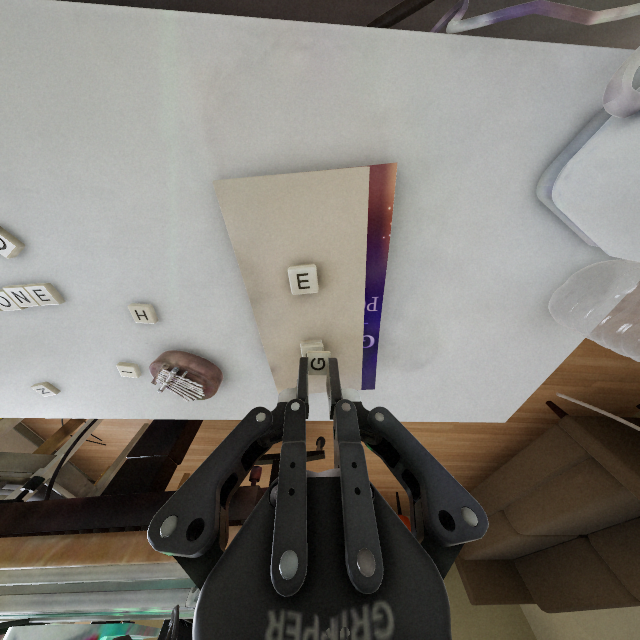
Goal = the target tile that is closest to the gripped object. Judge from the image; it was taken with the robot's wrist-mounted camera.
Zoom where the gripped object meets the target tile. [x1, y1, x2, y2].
[270, 300, 370, 400]
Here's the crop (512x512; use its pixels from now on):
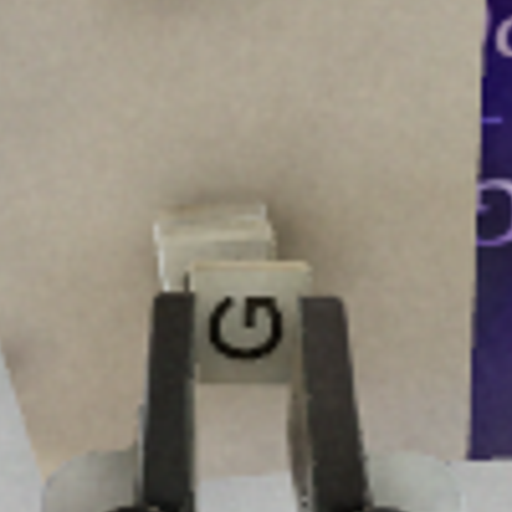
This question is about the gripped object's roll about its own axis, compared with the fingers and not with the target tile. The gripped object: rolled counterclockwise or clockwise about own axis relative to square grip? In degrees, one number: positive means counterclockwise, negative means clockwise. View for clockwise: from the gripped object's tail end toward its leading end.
-1
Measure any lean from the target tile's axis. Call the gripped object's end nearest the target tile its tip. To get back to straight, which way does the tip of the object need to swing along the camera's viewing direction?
Toward the camera
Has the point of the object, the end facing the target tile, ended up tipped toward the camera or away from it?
Away from it
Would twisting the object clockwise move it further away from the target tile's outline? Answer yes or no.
Yes
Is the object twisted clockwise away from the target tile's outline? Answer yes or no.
Yes
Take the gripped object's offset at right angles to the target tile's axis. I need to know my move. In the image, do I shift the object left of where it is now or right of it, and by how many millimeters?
Left of it, 5 mm
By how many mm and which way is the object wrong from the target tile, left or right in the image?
5 mm right
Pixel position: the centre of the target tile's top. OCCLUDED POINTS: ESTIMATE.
[219, 285]
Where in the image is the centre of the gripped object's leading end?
[247, 318]
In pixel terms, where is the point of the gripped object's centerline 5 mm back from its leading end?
[248, 328]
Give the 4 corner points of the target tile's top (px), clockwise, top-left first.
[154, 246], [272, 237], [280, 323], [169, 331]
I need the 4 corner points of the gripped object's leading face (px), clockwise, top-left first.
[188, 258], [309, 260], [305, 376], [185, 375]
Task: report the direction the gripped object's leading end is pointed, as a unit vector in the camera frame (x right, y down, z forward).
[-0.05, -0.12, 0.99]
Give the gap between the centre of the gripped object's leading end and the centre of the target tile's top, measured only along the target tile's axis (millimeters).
10 mm
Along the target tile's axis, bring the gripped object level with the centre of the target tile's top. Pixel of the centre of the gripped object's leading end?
[247, 276]
